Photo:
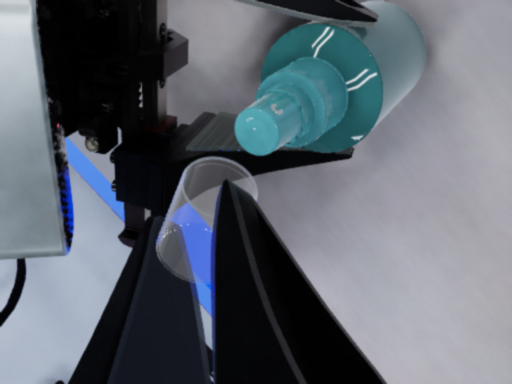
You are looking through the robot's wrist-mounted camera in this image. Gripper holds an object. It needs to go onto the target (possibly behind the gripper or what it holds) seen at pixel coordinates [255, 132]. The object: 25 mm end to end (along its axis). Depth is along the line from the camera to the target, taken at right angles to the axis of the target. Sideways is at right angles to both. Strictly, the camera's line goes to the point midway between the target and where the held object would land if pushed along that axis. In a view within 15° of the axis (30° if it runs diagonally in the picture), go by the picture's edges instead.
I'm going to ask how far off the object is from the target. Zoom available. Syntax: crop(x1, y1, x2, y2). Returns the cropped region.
crop(80, 90, 300, 310)
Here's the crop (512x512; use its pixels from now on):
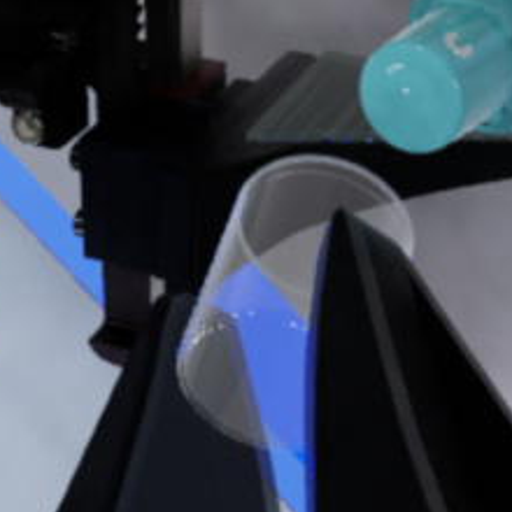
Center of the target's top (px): [408, 99]
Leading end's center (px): [323, 229]
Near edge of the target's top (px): [449, 68]
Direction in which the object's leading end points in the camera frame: [0.16, -0.62, 0.77]
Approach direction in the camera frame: [0.47, -0.41, 0.79]
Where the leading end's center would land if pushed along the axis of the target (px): [409, 164]
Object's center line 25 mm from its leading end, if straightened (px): [190, 332]
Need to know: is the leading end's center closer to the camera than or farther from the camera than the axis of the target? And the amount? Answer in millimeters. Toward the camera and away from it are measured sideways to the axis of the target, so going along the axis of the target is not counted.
Farther, 5.7 mm
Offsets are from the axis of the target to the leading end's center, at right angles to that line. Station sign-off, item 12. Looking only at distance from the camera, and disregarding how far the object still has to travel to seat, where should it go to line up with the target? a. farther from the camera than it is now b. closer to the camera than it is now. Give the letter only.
b
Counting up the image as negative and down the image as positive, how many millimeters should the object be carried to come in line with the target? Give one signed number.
-6.5 mm
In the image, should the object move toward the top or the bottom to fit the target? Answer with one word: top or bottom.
top
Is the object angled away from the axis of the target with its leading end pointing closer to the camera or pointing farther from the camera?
Farther
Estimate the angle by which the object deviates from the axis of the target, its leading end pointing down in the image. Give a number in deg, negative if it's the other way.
-21
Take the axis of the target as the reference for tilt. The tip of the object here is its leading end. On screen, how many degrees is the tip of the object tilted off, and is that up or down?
21°, up
